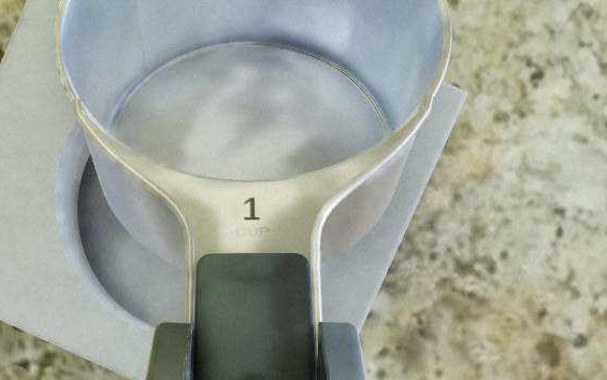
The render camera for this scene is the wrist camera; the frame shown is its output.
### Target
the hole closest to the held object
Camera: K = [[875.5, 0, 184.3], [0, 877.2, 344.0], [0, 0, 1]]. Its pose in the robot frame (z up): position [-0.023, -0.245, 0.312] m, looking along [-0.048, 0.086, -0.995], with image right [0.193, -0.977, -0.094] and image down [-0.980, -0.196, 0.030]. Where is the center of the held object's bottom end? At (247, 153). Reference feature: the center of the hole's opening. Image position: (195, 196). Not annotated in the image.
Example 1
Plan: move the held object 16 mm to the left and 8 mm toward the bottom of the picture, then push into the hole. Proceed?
Not yet. Tilt the held object's upper end 27° toward the bottom of the picture, pivoting on its leading end. Then make that move, and slide it straight in.
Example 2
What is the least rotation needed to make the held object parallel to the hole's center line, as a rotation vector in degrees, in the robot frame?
[3, -27, 0]
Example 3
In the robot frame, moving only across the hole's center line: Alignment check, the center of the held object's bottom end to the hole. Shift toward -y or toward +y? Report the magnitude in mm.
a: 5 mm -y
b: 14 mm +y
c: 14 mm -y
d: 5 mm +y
b
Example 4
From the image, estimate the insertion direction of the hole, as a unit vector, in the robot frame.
[0.00, 0.00, -1.00]
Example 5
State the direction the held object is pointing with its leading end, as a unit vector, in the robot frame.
[-0.45, -0.06, -0.89]
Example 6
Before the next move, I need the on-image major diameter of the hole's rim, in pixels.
289 px
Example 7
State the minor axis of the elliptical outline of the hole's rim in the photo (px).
282 px
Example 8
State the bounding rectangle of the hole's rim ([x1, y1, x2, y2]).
[55, 52, 339, 338]
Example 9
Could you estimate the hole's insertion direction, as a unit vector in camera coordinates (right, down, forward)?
[0.09, -0.03, 1.00]
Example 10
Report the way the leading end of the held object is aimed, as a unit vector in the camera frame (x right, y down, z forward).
[0.05, 0.43, 0.90]
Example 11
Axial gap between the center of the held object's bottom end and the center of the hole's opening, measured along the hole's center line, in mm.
Unclear when looking along the axis: about 0 to 25 mm. A side view would help.
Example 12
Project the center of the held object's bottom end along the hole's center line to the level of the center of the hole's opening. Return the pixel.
(249, 167)
